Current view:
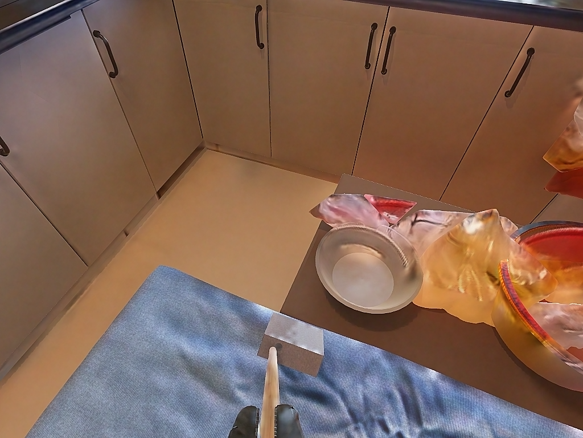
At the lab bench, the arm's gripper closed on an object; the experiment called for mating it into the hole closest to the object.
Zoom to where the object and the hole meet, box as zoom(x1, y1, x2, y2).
zoom(240, 310, 340, 410)
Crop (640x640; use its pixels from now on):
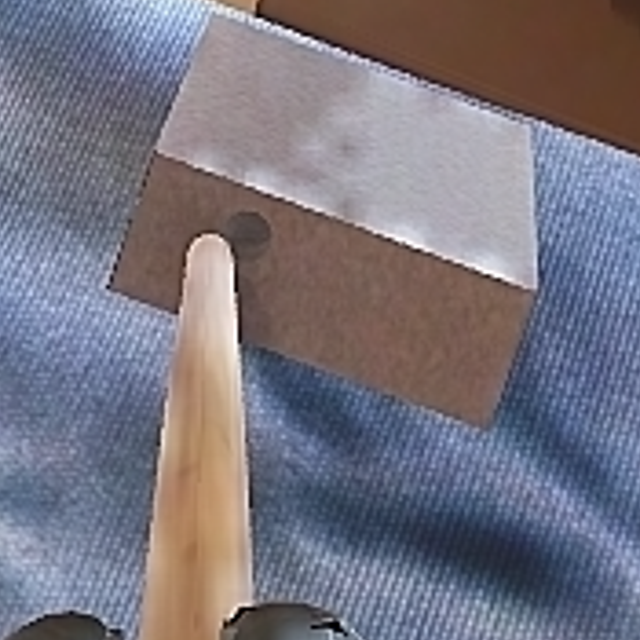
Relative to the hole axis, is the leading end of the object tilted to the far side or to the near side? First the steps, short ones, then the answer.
Leading end at (209, 256)
50 mm back along its center line: (207, 328)
If it were straight, that would be at (150, 448)
The difference has a component of 123.3 px to the near side
At about 9.03 px/mm, that's 123.3 / 9.03 = 13.7 mm
Its back end leans asin(13.7 / 50) = 16° that way, so its leading end points to the far side
Answer: Far side
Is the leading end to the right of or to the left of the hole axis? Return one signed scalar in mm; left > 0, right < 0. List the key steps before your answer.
Leading end at (209, 256), hole at (246, 236)
Gap along the axis ≈ 7.0 mm
Pushed straight in, it lands at (216, 234)
Its miss has a component of 29.6 px left
Scale that way ≈ 7.52 px/mm
Offset = 29.6 / 7.52 = 3.9 mm
Answer: 3.9
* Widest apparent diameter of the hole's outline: 52 px
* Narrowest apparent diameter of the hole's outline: 50 px
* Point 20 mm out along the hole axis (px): (228, 301)
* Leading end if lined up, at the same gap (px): (240, 258)
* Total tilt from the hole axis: 16 degrees
